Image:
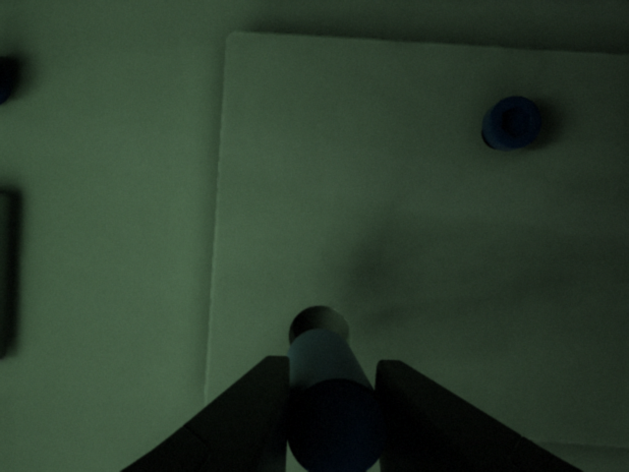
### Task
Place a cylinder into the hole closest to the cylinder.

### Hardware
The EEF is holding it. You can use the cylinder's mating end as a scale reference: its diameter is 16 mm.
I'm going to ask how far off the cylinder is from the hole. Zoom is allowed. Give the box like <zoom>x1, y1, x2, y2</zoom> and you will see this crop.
<zoom>190, 252, 410, 472</zoom>
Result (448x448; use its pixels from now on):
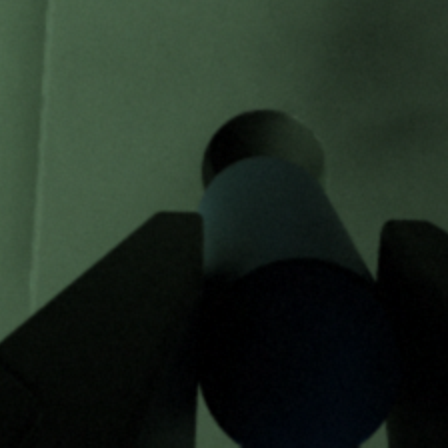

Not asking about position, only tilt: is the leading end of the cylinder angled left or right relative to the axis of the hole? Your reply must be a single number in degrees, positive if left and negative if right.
4.7

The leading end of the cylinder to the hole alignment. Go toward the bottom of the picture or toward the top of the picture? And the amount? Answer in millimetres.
up, 1.6 mm

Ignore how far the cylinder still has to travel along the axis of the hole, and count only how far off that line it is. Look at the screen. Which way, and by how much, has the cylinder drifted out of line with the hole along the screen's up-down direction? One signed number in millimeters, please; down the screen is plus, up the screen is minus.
+1.6 mm

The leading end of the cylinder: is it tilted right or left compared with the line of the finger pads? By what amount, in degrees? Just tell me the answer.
right, 0.1°

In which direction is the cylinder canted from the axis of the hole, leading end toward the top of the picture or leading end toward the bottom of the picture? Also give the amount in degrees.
down, 2.6°
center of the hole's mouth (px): (265, 171)
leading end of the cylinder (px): (264, 223)
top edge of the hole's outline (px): (265, 109)
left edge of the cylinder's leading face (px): (196, 223)
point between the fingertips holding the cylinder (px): (273, 274)
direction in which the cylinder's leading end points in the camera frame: [-0.05, 0.00, 1.00]

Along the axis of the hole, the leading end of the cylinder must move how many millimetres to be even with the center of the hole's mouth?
Unclear from nearly end-on: about 16 to 33 mm. A look from the side would help.
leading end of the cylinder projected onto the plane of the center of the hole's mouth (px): (268, 183)
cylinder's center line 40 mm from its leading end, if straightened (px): (252, 345)
